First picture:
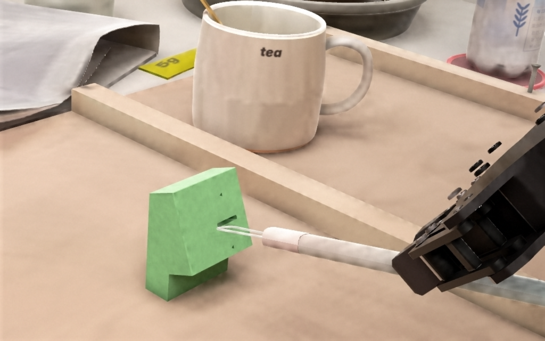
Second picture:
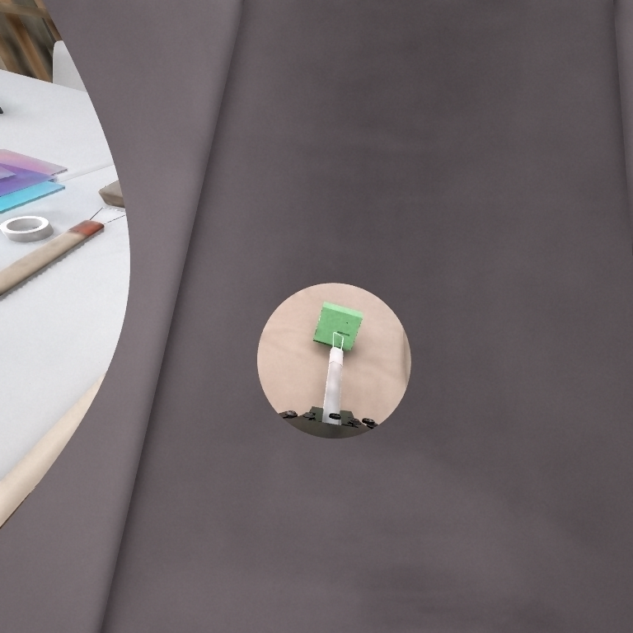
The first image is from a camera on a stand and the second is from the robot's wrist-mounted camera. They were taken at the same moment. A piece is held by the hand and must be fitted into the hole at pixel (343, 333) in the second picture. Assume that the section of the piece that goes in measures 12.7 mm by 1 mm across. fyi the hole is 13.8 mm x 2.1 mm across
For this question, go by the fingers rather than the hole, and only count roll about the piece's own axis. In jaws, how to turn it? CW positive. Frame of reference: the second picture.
-25°

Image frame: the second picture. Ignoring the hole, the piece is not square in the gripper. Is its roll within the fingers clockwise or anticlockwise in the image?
Clockwise

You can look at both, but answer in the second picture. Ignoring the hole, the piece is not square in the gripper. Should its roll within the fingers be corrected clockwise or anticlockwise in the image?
Anticlockwise

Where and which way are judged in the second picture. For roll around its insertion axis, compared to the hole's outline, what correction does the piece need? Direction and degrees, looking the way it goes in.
Counterclockwise 14°

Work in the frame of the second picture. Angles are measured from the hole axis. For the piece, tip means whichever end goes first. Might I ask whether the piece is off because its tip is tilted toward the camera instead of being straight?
Yes

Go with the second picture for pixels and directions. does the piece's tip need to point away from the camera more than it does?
yes

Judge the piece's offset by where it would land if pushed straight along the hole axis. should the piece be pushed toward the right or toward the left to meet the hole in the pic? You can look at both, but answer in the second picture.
toward the right

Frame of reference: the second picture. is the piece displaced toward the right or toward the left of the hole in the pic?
toward the left

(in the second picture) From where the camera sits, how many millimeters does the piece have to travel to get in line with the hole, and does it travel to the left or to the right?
5.1 mm, to the right
